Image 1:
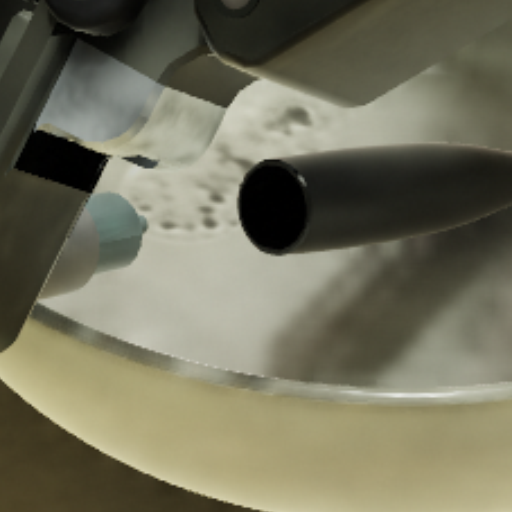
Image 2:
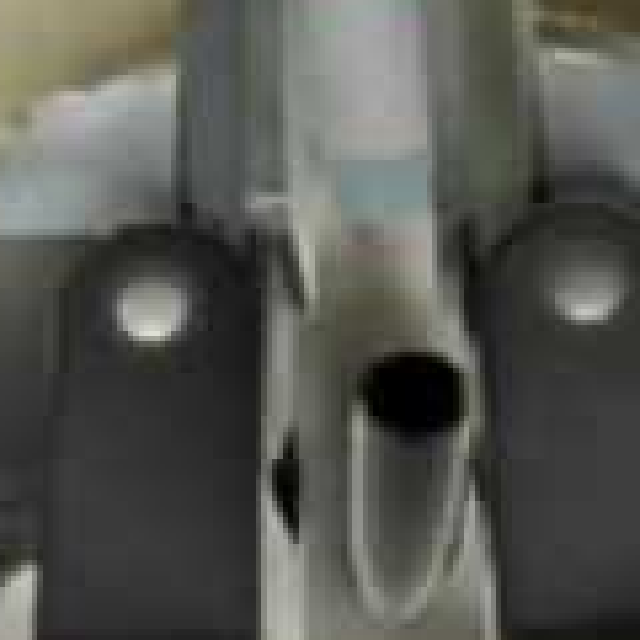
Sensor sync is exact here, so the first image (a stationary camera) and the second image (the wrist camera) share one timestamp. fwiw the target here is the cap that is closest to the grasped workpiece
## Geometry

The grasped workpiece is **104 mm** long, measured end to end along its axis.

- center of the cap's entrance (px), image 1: [273, 207]
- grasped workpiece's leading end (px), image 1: [143, 223]
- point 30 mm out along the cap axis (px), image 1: [113, 228]
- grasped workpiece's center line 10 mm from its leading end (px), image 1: [92, 234]
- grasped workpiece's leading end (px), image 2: [383, 233]
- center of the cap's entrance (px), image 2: [415, 392]
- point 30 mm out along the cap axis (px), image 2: [430, 212]
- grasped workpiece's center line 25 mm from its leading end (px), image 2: [368, 34]
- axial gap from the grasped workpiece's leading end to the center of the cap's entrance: 3.0 cm
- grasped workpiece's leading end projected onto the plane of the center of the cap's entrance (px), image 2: [374, 415]
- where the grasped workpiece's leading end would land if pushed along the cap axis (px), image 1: [305, 202]
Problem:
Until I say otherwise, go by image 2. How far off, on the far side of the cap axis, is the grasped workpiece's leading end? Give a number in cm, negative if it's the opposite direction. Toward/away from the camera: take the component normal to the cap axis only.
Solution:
-0.3
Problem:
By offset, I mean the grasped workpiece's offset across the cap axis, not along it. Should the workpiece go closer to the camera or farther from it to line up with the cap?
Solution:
Farther
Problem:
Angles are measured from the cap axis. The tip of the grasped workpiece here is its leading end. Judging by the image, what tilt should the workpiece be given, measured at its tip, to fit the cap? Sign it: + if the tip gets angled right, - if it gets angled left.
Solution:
-5°
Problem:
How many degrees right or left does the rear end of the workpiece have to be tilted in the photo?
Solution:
5° right.
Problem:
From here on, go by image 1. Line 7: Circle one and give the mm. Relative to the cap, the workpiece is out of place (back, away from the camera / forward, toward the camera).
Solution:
Forward, toward the camera, 5 mm
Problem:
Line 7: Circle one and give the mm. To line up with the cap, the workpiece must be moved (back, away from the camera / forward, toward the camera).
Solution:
Back, away from the camera, 5 mm
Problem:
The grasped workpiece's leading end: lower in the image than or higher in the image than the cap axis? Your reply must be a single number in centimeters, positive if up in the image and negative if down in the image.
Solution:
0.0
